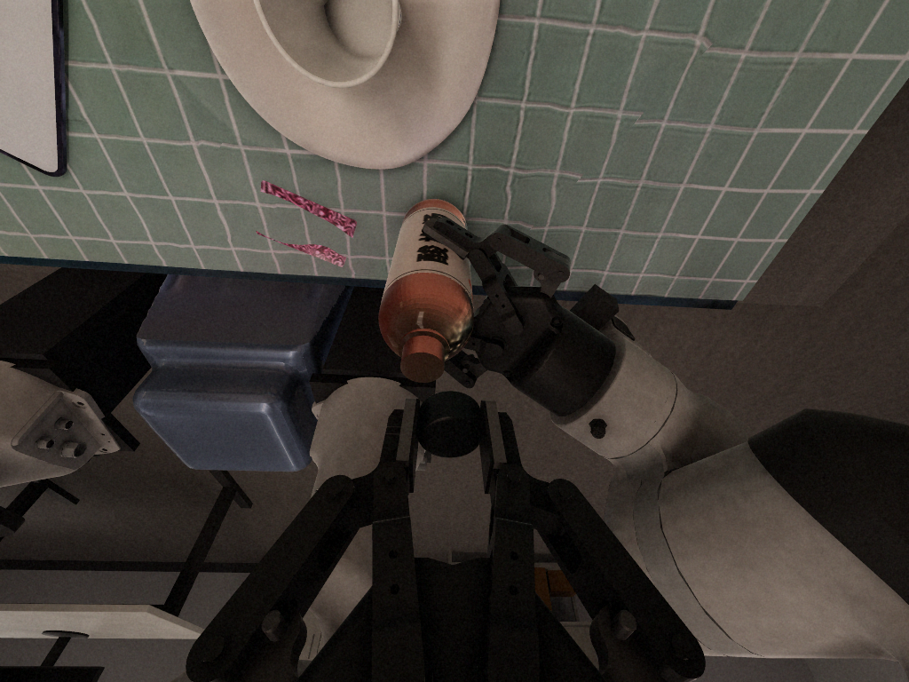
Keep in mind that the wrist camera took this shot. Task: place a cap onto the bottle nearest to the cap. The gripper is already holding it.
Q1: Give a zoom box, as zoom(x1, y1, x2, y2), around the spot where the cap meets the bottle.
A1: zoom(370, 310, 540, 480)
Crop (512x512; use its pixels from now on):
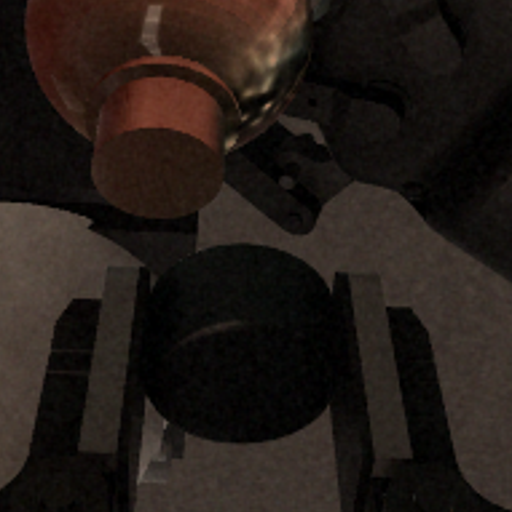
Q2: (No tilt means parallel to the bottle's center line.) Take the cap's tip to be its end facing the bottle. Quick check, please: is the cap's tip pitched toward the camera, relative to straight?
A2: No
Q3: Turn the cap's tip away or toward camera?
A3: toward
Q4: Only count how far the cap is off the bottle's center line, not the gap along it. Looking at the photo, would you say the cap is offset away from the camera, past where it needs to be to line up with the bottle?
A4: No
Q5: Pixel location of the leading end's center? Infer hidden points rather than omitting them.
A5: (241, 309)
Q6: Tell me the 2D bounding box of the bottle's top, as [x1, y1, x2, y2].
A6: [91, 127, 223, 218]
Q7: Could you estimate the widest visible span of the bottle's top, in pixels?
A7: 133 px
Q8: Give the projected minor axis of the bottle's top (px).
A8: 91 px
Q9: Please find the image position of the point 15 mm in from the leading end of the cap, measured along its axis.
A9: (240, 381)
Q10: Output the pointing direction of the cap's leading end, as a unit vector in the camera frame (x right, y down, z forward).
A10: [-0.01, -0.58, 0.82]
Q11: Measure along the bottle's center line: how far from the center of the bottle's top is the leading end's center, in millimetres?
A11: 31.3 mm
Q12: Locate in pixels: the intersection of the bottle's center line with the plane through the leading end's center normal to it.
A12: (145, 310)
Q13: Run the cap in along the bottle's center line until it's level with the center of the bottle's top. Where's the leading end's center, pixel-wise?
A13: (242, 173)
